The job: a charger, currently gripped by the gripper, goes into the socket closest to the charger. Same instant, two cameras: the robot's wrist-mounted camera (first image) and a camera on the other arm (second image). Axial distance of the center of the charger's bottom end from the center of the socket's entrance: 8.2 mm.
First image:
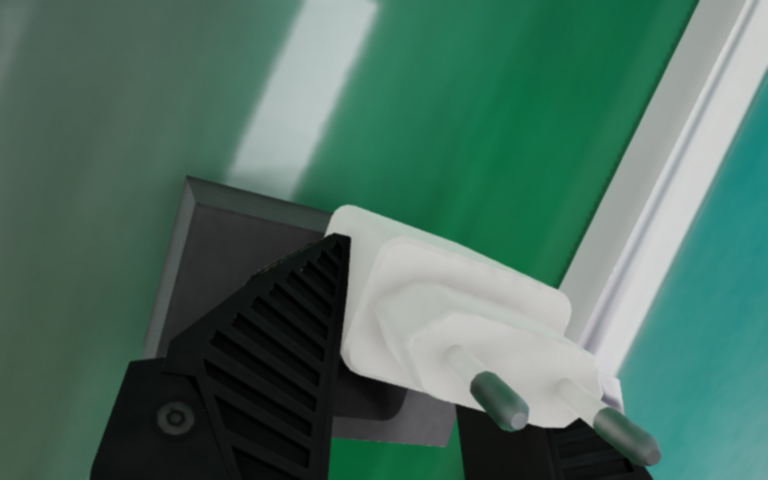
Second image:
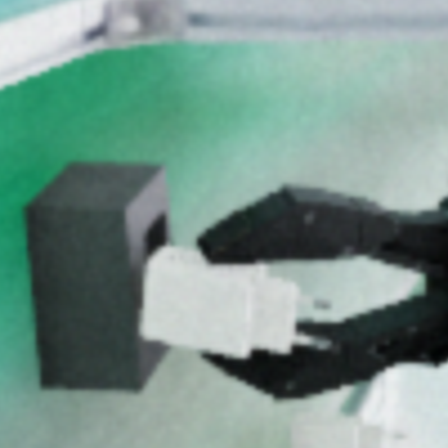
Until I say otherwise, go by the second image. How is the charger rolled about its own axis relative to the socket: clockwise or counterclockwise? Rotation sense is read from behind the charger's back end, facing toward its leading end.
Clockwise

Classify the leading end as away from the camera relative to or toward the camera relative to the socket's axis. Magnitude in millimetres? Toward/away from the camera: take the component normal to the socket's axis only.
Toward, 28.9 mm

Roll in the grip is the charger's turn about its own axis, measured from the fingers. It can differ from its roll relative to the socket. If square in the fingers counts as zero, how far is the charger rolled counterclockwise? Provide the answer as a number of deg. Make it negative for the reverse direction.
2

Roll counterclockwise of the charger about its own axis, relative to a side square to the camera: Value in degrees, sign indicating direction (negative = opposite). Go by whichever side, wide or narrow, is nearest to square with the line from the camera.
25

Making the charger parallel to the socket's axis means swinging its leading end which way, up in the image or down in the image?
Down

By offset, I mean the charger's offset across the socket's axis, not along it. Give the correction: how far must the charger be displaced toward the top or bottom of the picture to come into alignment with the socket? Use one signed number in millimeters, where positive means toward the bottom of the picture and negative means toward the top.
-13.0 mm

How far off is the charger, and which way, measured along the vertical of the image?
13.0 mm toward the bottom
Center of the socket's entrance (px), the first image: [343, 366]
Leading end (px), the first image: [389, 268]
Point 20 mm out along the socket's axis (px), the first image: [367, 400]
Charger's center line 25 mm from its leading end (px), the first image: [417, 293]
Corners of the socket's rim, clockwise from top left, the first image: [281, 301], [427, 327], [397, 422], [251, 408]
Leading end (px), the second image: [152, 290]
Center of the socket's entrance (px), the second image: [158, 263]
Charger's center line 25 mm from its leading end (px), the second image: [201, 300]
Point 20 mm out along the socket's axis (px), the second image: [196, 264]
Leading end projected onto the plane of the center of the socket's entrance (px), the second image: [136, 290]
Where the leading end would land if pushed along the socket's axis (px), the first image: [378, 260]
